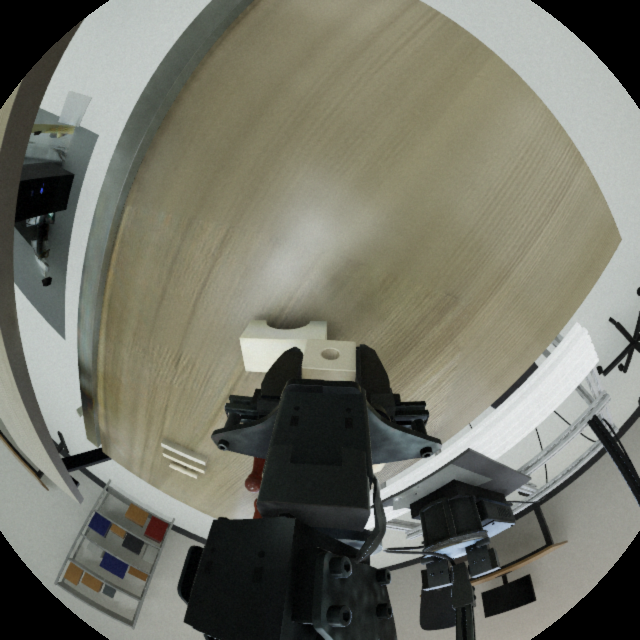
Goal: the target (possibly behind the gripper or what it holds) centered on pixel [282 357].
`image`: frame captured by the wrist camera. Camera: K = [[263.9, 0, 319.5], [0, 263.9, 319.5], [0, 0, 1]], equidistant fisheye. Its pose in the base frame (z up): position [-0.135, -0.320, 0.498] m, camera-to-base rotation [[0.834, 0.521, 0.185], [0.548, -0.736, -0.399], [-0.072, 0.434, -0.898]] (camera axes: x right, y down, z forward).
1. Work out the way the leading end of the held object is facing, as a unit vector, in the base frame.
[-0.03, 0.05, -1.00]
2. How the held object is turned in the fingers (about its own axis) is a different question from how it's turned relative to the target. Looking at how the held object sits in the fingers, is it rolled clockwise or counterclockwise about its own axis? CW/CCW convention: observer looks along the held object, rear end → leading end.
Clockwise
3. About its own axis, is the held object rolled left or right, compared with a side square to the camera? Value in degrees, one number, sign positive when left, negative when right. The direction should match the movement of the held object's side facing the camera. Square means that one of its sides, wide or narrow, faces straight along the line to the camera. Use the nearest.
0
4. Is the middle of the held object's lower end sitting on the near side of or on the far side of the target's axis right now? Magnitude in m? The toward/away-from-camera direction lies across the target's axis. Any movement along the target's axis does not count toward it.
0.0156 m to the near side
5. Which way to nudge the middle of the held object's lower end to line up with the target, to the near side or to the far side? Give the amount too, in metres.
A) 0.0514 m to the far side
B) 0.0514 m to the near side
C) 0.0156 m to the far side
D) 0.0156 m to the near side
C
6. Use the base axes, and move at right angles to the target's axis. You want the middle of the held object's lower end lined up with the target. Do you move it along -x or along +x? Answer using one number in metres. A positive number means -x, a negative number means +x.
0.0235
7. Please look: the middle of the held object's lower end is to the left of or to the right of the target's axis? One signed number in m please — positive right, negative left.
0.0314
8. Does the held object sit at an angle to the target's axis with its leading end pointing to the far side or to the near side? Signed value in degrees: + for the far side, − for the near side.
-3
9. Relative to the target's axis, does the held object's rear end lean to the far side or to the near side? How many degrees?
3 degrees to the far side
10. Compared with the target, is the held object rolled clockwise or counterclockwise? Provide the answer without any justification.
Clockwise
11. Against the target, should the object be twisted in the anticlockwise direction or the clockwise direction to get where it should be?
anticlockwise
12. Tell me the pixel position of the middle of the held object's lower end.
(330, 357)
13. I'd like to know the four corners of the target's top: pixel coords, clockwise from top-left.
(239, 337), (325, 340), (325, 375), (245, 371)
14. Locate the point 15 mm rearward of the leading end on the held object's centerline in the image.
(329, 372)
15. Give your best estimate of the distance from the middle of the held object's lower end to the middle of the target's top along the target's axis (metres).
0.0112
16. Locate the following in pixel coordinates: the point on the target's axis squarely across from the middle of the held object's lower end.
(279, 366)
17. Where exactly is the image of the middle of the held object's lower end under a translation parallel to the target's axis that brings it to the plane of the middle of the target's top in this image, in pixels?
(330, 348)
